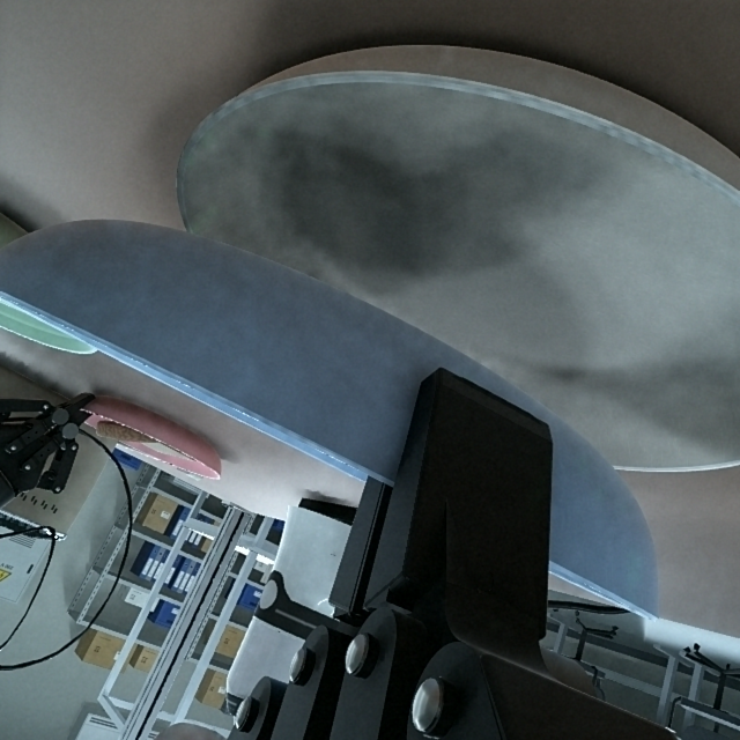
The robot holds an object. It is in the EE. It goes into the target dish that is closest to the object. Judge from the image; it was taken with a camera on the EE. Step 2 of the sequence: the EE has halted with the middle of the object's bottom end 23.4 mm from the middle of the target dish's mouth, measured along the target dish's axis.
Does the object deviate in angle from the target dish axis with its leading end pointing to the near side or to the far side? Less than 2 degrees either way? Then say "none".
near side
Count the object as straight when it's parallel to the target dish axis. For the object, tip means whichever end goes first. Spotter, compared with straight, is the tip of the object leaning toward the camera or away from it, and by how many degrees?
Toward the camera, 10°
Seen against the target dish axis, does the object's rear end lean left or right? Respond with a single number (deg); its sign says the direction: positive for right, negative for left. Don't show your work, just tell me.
-3
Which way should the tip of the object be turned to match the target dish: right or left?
Left
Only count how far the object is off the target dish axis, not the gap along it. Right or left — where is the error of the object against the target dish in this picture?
Left
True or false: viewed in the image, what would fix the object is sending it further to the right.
True
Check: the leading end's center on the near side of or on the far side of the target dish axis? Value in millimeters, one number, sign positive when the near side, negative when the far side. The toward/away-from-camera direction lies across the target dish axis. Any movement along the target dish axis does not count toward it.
2
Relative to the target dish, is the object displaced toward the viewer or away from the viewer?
Toward the viewer
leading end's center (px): (358, 363)
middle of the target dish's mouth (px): (468, 335)
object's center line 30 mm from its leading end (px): (313, 453)
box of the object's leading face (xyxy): [118, 218, 609, 474]
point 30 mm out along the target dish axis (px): (436, 420)
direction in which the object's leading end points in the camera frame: [0.44, -0.88, 0.16]
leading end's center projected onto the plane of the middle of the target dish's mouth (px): (386, 299)
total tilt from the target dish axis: 11 degrees
